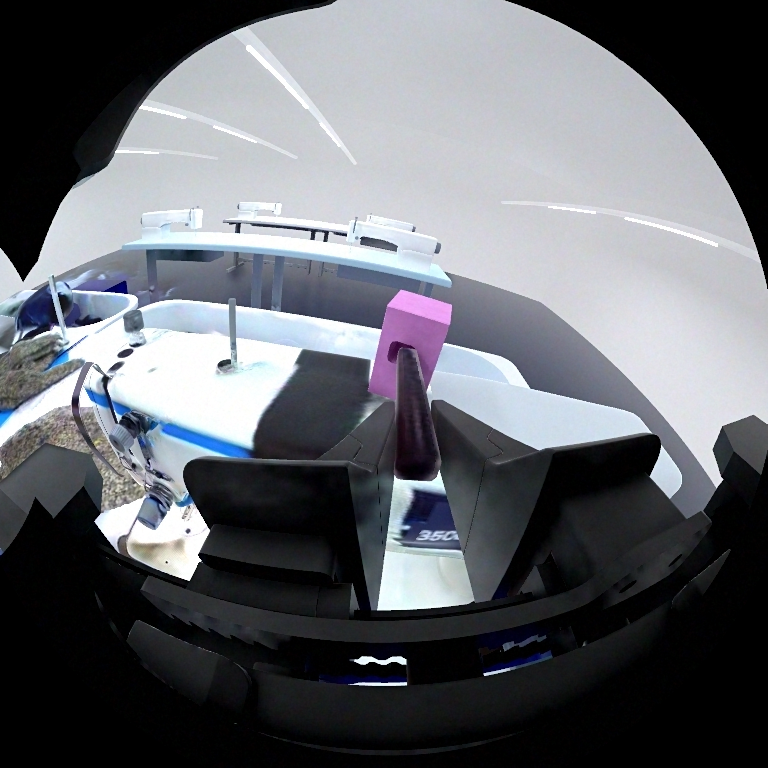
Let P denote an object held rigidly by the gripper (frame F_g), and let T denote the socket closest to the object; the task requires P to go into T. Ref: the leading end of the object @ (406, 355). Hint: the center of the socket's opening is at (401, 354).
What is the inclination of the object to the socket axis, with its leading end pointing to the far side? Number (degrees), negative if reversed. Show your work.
Leading end at (406, 355)
50 mm back along its center line: (411, 406)
If it were straight, that would be at (386, 405)
The difference has a component of 8.0 px to the near side
At about 1.9 px/mm, that's 8.0 / 1.9 = 4.2 mm
Its rear end leans asin(4.2 / 50) = 5° that way, so its leading end points to the far side
So: 5
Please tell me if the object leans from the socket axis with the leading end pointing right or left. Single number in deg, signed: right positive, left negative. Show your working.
Leading end at (406, 355)
50 mm back along its center line: (411, 406)
If it were straight, that would be at (386, 405)
The difference has a component of 23.4 px right
At about 2.37 px/mm, that's 23.4 / 2.37 = 9.9 mm
Its rear end leans asin(9.9 / 50) = 11° that way, so its leading end points left
So: -11
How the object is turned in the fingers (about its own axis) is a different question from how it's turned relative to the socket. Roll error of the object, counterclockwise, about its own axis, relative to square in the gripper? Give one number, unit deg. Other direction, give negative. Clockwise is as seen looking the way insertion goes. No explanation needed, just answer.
-8
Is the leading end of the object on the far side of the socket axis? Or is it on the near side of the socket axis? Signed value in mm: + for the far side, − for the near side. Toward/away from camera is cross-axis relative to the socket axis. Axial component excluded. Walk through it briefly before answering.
Leading end at (406, 355), socket at (401, 354)
Gap along the axis ≈ 2.9 mm
Pushed straight in, it lands at (407, 353)
Its miss has a component of 3.4 px to the near side
Scale that way ≈ 1.54 px/mm
Offset = 3.4 / 1.54 = 2.2 mm
So: -2.2
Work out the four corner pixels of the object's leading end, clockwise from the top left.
(398, 346), (417, 348), (414, 364), (396, 362)
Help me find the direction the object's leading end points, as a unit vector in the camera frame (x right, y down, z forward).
[0.03, -0.51, 0.86]
